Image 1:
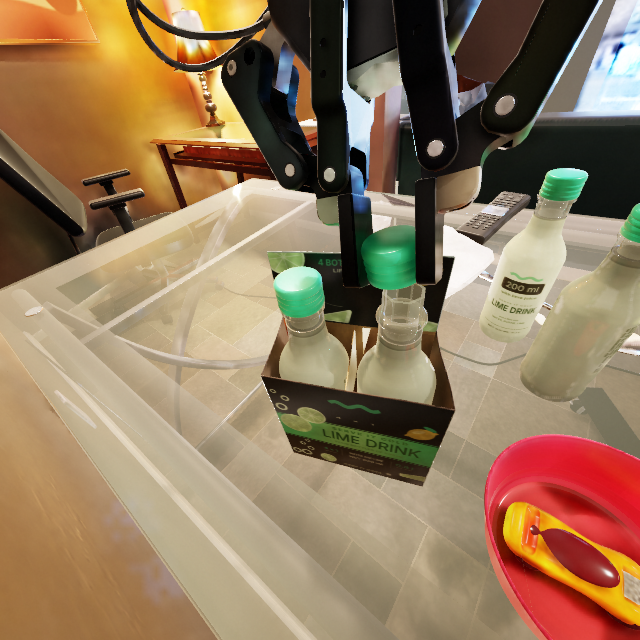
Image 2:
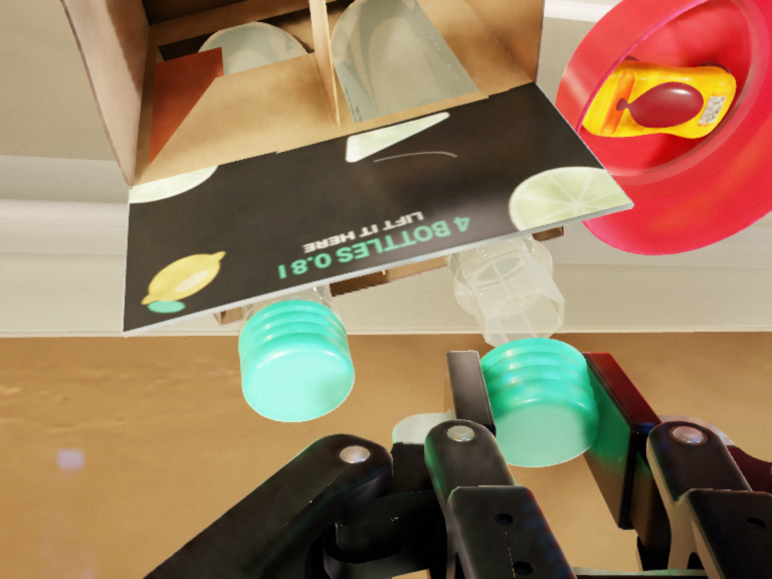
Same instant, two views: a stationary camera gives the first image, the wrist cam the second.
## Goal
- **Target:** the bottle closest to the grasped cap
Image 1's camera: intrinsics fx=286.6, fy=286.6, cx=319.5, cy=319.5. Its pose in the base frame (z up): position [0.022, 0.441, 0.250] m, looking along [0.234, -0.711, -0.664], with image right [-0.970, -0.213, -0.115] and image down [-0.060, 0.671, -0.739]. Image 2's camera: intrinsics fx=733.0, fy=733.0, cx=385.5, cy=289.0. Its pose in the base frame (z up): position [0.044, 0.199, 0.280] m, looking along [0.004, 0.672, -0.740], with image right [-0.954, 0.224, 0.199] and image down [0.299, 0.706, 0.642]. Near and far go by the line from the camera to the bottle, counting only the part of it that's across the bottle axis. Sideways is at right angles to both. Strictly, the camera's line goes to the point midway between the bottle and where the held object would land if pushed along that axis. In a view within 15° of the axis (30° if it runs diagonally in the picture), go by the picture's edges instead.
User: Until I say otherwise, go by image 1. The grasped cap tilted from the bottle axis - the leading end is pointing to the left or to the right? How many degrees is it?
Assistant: 12° right

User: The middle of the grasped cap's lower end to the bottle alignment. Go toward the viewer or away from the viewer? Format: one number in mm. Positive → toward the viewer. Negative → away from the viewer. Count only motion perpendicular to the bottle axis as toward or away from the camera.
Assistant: -4

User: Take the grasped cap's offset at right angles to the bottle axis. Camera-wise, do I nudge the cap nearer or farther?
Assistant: farther

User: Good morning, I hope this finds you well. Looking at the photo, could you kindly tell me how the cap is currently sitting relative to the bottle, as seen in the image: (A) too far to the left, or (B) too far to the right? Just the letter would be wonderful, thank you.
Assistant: A

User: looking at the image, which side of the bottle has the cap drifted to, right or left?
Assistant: left
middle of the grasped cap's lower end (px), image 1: (397, 273)
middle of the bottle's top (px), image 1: (403, 290)
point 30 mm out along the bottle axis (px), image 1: (409, 231)
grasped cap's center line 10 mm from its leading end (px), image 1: (393, 253)
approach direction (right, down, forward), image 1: [0.11, 0.74, 0.66]
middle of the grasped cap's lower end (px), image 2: (528, 373)
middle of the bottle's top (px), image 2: (524, 321)
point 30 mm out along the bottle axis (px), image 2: (574, 421)
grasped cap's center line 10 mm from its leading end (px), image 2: (535, 410)
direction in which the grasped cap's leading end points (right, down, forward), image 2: [0.01, -0.70, 0.72]
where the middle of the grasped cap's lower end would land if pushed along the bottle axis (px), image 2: (511, 336)
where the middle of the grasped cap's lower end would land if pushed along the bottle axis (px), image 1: (395, 295)
